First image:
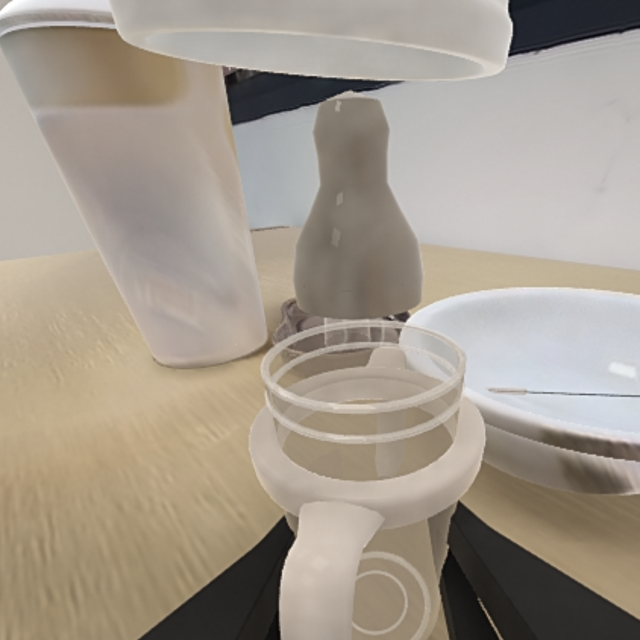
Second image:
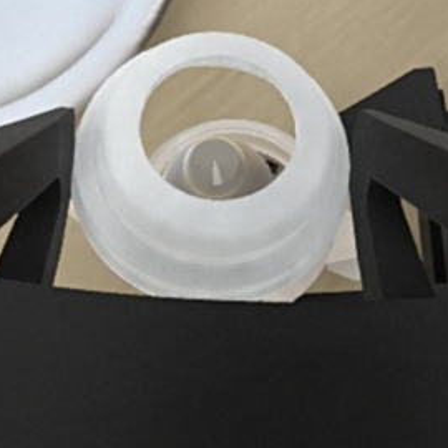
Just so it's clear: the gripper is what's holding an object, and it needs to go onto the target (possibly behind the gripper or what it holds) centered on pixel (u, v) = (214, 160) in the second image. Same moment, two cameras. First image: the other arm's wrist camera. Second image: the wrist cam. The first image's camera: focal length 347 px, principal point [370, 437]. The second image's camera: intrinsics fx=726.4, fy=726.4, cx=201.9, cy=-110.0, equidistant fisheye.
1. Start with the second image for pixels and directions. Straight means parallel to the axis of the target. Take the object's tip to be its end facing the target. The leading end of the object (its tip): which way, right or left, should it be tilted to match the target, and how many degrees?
Right, 6°

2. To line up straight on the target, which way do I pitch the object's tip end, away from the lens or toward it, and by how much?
Away from the lens, 4°

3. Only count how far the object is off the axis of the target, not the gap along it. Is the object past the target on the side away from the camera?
No

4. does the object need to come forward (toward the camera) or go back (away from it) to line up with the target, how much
back, 4 mm

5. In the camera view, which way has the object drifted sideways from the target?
To the left
